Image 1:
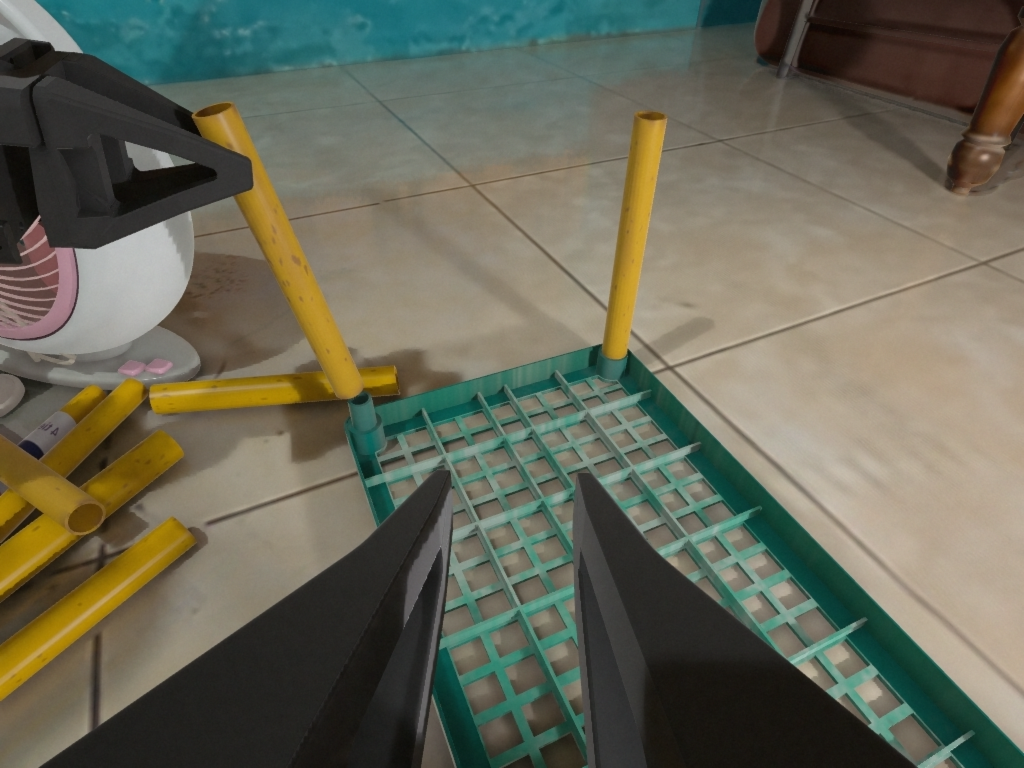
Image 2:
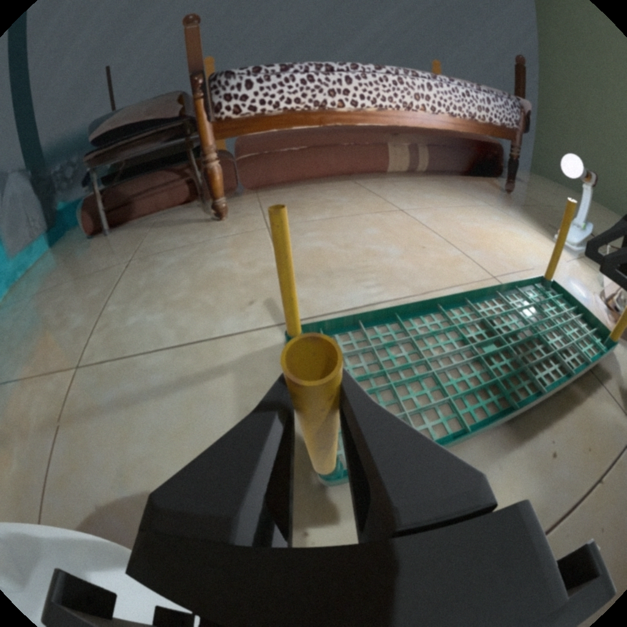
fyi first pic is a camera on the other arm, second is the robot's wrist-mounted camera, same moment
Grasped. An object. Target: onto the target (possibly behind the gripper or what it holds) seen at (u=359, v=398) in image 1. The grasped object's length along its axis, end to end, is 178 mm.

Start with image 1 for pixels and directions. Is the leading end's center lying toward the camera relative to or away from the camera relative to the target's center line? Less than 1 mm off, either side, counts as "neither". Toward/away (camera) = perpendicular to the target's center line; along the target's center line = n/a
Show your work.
Image 1: leading end at (349, 388), target at (359, 398)
Image 2: leading end at (324, 463), target at (330, 459)
Let g be the gap along the axis, d the offset away from image 1's camera, and s the offset to the right in image 1
s ≈ -4.8 mm
In image 1 it looks 7.7 mm out along the axis: 0.76 g + 0.65 d + 0.01 s = 7.7
In image 2 it looks -5.7 mm across the axis (right is positive): -0.99 d - 0.12 s = -5.7
Solving: g = 4.8 mm, d = 6.3 mm
Answer: Away
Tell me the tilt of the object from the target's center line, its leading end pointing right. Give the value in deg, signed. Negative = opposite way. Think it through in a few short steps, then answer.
Leading end at (349, 388)
50 mm back along its center line: (320, 329)
If it were straight, that would be at (335, 326)
The difference has a component of 15.4 px left
At about 1.73 px/mm, that's 15.4 / 1.73 = 8.9 mm
Its upper end leans asin(8.9 / 50) = 10° that way, so its leading end points right
Answer: 10
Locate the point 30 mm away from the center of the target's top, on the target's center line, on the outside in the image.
(351, 363)
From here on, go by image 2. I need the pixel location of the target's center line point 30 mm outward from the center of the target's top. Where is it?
(330, 446)
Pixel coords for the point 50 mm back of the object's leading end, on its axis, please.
(322, 451)
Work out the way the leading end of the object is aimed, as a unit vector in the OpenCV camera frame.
[0.06, 0.65, 0.76]
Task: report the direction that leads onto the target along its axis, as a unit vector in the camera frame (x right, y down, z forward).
[0.07, 0.77, 0.63]
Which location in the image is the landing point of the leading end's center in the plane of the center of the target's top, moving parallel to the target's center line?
(324, 465)
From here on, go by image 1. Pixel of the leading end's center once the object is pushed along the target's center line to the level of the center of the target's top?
(350, 394)
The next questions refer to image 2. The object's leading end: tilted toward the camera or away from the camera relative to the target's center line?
Away
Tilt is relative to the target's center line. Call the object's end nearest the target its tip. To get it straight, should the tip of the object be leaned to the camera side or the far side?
Lean it 10° to the camera side.
